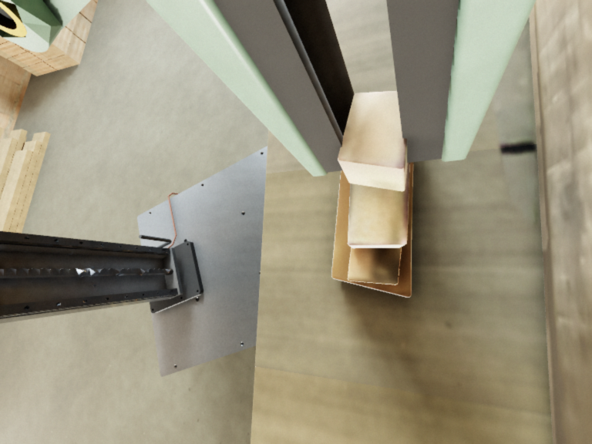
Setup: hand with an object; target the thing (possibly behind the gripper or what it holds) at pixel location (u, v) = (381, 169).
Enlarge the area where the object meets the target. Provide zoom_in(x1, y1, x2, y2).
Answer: zoom_in(180, 60, 480, 360)
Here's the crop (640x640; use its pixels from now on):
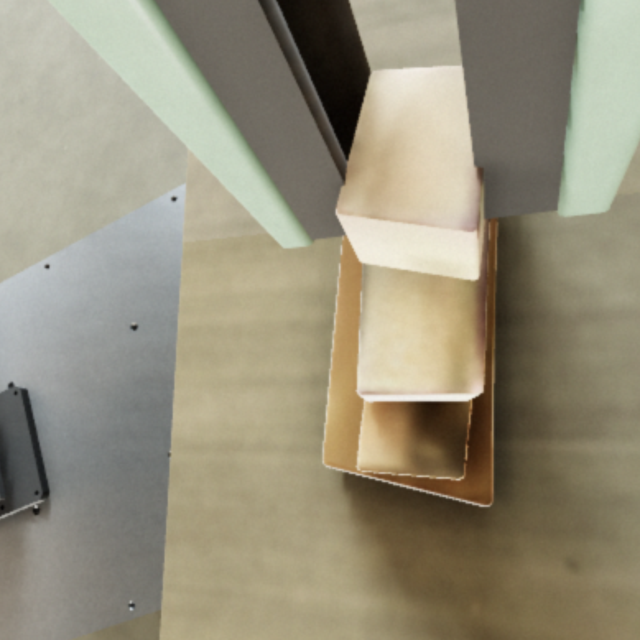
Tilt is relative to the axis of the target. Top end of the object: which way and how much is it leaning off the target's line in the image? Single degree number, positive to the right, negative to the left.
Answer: -10.3°
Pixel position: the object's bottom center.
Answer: x=430, y=204
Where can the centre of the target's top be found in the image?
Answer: x=428, y=232
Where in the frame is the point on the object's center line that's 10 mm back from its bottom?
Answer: x=416, y=154
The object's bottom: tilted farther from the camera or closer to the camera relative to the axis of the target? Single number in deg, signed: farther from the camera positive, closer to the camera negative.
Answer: -7.2
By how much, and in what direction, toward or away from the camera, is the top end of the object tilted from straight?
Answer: 7.2° away from the camera
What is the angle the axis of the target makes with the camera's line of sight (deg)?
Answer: 23.0°
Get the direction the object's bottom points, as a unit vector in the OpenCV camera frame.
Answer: [0.46, 0.32, 0.83]
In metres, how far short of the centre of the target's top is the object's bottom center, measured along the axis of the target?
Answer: 0.0087 m
